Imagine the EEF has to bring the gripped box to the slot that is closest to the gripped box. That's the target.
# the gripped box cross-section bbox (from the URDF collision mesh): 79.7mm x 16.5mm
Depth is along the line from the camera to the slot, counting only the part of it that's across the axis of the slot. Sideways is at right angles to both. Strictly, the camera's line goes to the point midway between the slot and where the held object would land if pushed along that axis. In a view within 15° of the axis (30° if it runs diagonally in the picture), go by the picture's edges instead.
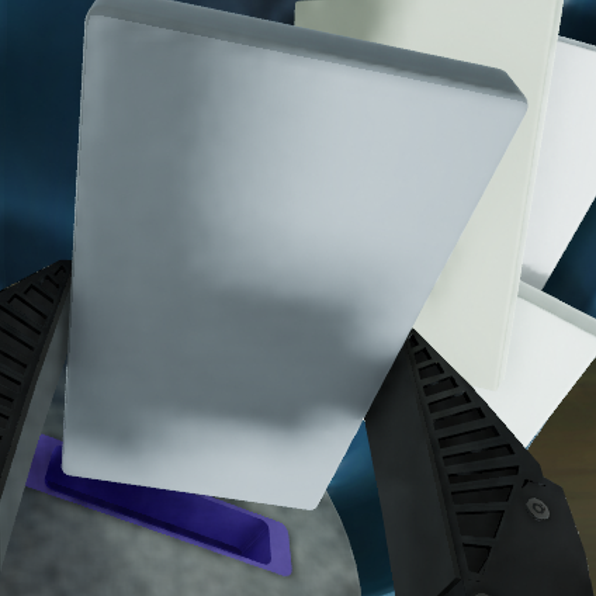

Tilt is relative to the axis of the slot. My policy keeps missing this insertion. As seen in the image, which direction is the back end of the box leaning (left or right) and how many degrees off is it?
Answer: Left, 13.1 degrees

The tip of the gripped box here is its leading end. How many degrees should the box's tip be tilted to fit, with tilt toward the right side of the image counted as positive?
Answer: -13.1°

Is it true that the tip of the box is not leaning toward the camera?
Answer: Yes

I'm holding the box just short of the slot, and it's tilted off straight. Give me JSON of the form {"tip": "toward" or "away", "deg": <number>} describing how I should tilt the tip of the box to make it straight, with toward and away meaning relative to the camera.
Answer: {"tip": "toward", "deg": 14.1}
